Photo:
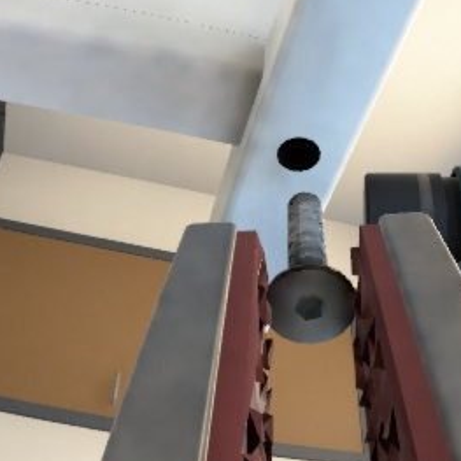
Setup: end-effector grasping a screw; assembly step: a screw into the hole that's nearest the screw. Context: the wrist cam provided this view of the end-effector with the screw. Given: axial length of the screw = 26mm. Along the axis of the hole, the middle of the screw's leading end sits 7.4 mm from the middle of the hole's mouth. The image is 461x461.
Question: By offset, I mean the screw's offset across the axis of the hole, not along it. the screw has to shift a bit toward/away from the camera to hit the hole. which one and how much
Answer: toward, 3.3 mm

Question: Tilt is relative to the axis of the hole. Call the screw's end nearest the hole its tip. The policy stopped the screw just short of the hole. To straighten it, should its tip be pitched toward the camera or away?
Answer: Its tip should be pitched toward the camera.

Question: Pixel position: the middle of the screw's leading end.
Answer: (304, 205)

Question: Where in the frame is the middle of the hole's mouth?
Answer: (298, 154)

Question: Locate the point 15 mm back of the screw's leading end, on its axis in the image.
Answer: (307, 258)

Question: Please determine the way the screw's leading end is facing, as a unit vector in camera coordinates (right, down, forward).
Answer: [-0.01, -0.50, 0.87]

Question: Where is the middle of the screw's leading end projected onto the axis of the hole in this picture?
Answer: (299, 188)

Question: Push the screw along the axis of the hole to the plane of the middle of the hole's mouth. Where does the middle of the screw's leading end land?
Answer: (303, 171)

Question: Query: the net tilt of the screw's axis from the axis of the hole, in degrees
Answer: 18
